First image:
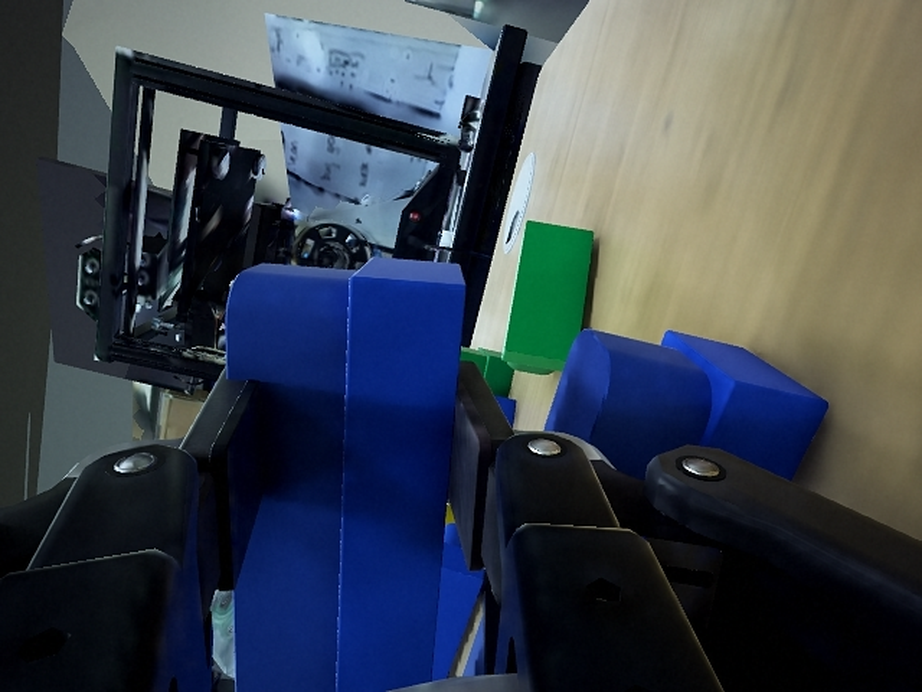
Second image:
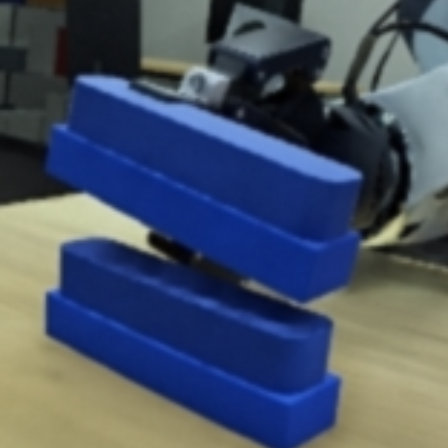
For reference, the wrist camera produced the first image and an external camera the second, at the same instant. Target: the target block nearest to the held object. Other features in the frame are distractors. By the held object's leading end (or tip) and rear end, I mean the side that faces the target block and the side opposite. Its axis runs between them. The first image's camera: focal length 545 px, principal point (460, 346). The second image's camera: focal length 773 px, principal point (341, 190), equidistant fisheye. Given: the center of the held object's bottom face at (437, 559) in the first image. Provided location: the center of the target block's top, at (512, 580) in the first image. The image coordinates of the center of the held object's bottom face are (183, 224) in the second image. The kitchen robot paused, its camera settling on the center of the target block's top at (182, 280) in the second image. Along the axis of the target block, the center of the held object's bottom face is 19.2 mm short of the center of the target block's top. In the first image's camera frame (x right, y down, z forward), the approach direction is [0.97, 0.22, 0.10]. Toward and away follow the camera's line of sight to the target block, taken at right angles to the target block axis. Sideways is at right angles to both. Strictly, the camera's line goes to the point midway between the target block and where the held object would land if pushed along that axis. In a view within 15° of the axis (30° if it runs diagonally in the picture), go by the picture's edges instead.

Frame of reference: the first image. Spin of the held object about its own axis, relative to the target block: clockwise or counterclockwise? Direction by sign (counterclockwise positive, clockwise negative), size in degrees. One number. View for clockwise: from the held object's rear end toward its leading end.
4
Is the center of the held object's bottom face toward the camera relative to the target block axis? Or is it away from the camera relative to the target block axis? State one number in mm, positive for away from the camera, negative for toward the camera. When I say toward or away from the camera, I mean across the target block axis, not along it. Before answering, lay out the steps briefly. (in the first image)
The first image: leading end at (437, 559), target block at (512, 580)
The second image: leading end at (183, 224), target block at (182, 280)
Let g be the gap along the axis, d the offset away from the first image's camera, and s the offset downward in the first image
s ≈ -1.5 mm
In the first image it looks 16.8 mm out along the axis: 0.96 g + 0.27 d = 16.8
In the second image it looks 20.3 mm out along the axis: 0.95 g - 0.31 d - 0.01 s = 20.3
Solving: g = 19.3 mm, d = -6.3 mm
Answer: -6.3
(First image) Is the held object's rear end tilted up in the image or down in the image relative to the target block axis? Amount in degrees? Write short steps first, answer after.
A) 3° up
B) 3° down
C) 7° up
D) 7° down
Leading end at (437, 559)
30 mm back along its center line: (300, 552)
If it were straight, that would be at (301, 535)
The difference has a component of 18.1 px down in the image
At about 5.02 px/mm, that's 18.1 / 5.02 = 3.6 mm
Its rear end leans asin(3.6 / 30) = 7° that way, so its leading end points up in the image
Answer: D
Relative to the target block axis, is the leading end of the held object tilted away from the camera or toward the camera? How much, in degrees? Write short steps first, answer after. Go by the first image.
If it were straight, the held object would be seen about 82° from end-on
It's seen about 88° from end-on
Its rear end leans 88 - 82 = 6° away from the camera, so its leading end points toward the camera
Answer: toward, 6°
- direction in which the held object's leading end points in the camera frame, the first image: [1.00, 0.07, 0.06]
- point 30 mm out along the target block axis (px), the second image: (189, 199)
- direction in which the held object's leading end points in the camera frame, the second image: [-0.26, 0.93, 0.25]
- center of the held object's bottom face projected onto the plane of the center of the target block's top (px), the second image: (179, 274)
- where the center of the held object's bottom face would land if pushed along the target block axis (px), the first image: (521, 574)
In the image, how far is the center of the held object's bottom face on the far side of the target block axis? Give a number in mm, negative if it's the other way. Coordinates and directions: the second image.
6.5
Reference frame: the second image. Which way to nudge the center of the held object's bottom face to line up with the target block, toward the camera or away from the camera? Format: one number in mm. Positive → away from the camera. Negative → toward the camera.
-6.5
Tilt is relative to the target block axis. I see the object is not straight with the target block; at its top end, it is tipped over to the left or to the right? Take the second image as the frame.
It is tipped to the right.
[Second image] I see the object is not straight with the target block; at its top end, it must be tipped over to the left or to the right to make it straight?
It must be tipped to the left.
